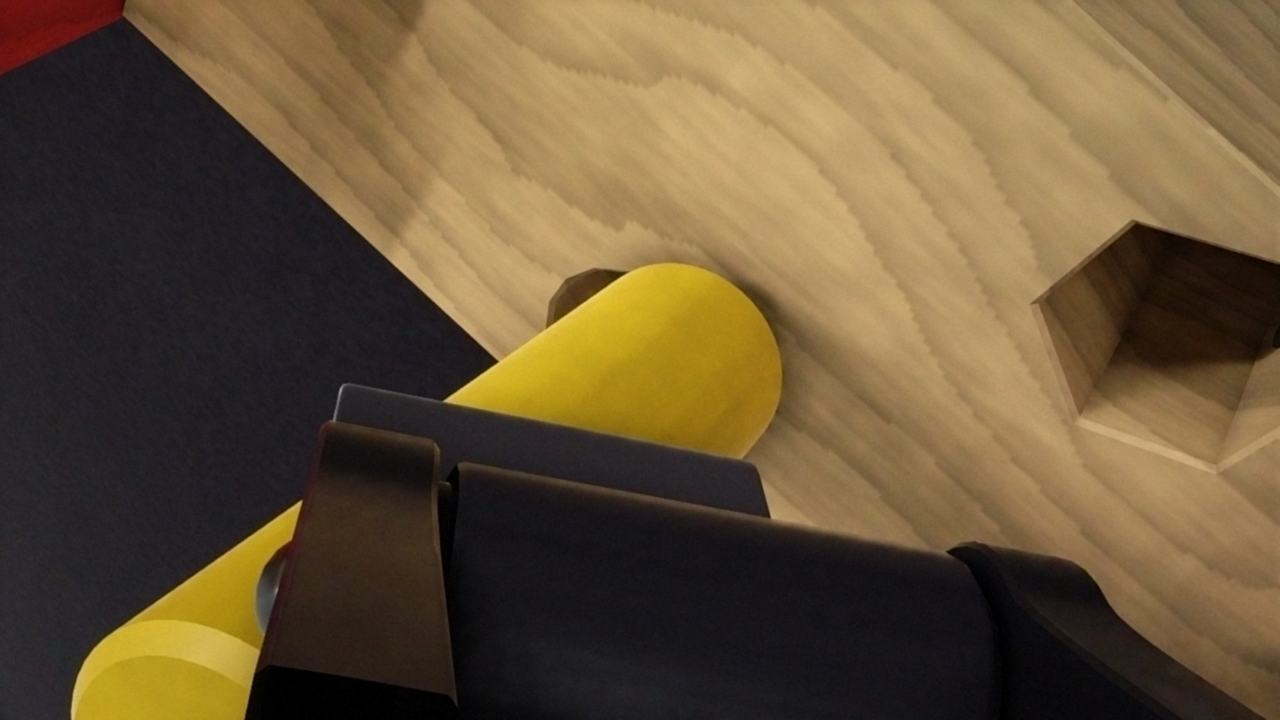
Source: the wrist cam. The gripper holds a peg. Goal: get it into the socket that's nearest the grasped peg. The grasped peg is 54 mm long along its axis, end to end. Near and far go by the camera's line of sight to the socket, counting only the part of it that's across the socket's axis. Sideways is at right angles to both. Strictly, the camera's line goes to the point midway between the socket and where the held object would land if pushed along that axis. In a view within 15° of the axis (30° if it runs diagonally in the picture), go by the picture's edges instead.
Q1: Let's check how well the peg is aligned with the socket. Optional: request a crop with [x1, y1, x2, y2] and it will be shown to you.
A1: [500, 120, 1100, 720]
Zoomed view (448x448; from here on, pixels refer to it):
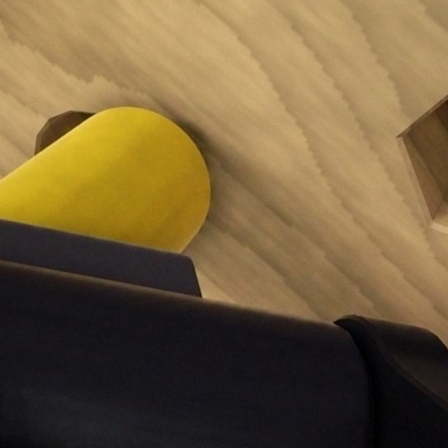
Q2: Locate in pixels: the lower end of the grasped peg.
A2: [137, 180]
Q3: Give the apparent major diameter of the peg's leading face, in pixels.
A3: 157 px
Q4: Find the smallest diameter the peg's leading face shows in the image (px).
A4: 137 px
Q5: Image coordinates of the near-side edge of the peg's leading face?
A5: [188, 129]
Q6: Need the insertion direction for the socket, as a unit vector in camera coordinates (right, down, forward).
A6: [0.51, -0.53, 0.68]
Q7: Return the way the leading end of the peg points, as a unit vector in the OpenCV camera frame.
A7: [0.38, -0.33, 0.86]
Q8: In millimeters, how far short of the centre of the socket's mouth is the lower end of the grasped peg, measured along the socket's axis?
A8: 4.2 mm
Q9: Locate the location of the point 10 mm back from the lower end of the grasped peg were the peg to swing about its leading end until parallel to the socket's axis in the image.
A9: [85, 237]
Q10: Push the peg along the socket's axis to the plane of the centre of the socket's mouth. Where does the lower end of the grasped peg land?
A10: [157, 158]
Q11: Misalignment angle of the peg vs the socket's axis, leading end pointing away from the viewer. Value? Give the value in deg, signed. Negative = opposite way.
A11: 16.7
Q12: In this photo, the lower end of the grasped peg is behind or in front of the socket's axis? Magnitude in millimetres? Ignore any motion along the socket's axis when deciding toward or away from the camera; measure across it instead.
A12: in front, 8.2 mm
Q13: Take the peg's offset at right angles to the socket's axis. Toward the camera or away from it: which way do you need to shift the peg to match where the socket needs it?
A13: Away
